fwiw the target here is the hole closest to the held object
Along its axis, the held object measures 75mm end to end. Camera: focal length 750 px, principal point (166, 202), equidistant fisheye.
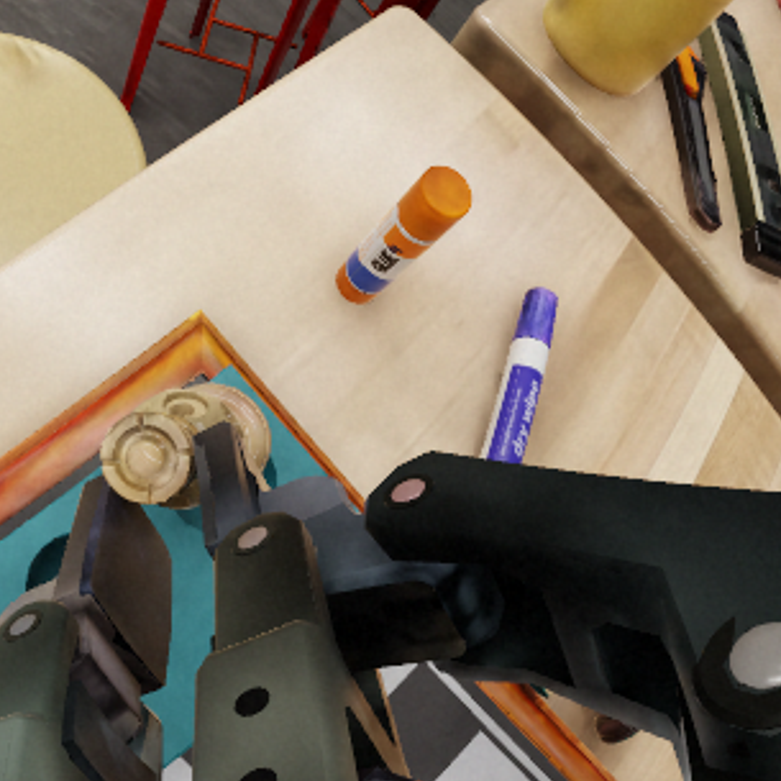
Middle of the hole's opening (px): (221, 478)
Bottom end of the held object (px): (212, 440)
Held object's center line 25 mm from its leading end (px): (196, 443)
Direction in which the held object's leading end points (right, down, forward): [0.21, 0.28, 0.94]
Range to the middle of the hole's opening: 21.9 cm
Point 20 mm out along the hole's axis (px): (239, 469)
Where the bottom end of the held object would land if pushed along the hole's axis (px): (196, 454)
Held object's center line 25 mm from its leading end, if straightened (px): (237, 421)
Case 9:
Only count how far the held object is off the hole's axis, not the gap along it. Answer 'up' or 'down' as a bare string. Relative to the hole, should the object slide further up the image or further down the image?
down
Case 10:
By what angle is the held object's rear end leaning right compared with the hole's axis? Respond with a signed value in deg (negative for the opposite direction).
-21.5
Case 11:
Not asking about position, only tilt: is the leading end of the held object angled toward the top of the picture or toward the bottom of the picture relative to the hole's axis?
Up
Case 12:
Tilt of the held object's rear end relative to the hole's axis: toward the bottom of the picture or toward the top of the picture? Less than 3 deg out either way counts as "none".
Down
